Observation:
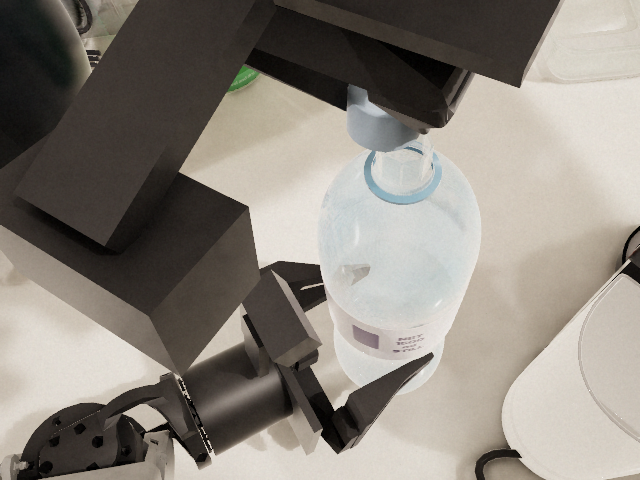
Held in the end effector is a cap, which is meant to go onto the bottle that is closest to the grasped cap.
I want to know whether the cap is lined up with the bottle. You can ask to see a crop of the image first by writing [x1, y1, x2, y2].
[300, 10, 500, 210]
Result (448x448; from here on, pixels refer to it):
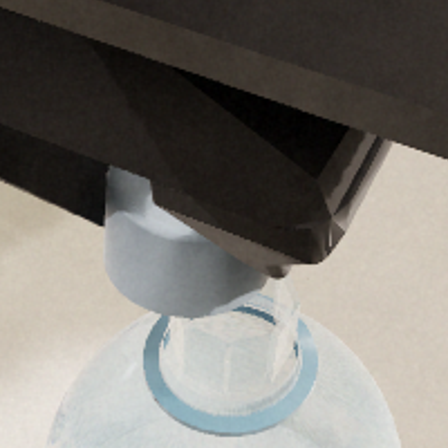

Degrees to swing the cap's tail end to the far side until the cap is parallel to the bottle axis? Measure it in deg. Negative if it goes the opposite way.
-6

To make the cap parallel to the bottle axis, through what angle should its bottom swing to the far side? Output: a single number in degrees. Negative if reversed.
6

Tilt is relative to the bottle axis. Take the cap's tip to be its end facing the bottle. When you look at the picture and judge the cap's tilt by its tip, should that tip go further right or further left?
The tip should go further right.

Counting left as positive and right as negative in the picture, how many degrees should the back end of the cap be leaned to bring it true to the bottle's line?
2°
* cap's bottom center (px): [187, 254]
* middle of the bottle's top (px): [235, 296]
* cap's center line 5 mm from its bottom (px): [189, 232]
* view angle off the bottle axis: 38°
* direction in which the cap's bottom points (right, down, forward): [0.03, 0.55, 0.83]
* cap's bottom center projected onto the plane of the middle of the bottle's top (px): [186, 295]
